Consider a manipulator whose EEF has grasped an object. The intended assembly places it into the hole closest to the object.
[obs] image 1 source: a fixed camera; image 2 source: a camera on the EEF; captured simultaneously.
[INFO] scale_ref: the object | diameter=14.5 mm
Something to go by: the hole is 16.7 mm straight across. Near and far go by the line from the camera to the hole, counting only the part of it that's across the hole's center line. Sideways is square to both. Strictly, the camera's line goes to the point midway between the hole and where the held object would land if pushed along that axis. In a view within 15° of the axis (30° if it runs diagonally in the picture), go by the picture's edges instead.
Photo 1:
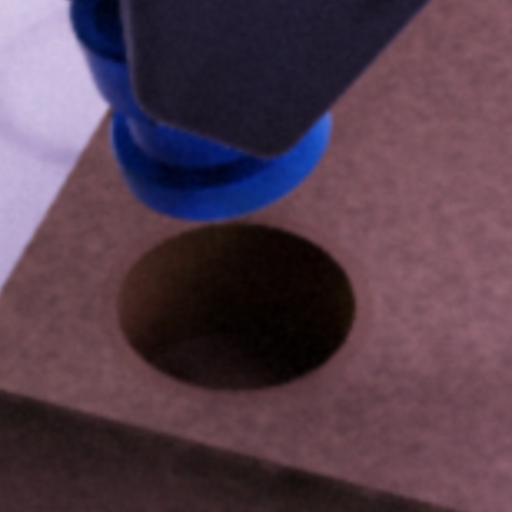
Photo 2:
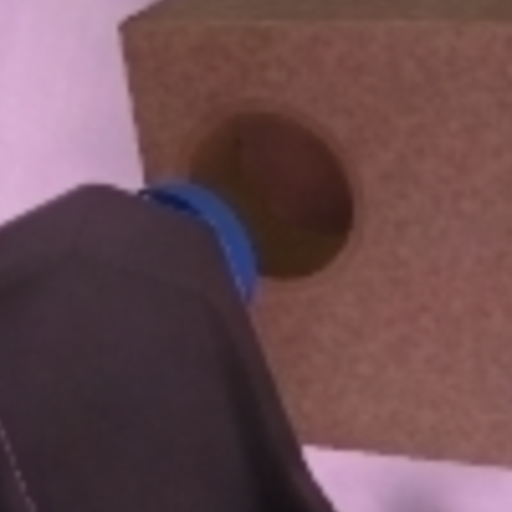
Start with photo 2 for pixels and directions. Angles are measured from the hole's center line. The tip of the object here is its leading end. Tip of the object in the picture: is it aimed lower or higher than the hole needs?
lower
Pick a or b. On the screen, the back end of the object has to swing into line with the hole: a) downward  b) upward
a
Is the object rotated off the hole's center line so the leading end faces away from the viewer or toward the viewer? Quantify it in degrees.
0°
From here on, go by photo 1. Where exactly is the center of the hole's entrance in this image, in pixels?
[235, 304]
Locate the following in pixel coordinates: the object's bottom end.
[225, 143]
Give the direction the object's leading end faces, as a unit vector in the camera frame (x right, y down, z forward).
[0.31, 0.74, 0.60]
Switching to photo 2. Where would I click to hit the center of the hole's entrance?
[268, 197]
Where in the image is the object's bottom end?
[187, 264]
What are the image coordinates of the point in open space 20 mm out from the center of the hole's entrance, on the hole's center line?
[168, 287]
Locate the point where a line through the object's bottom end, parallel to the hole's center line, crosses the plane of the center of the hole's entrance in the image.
[263, 196]
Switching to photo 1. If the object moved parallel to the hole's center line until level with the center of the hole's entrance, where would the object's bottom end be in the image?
[232, 309]
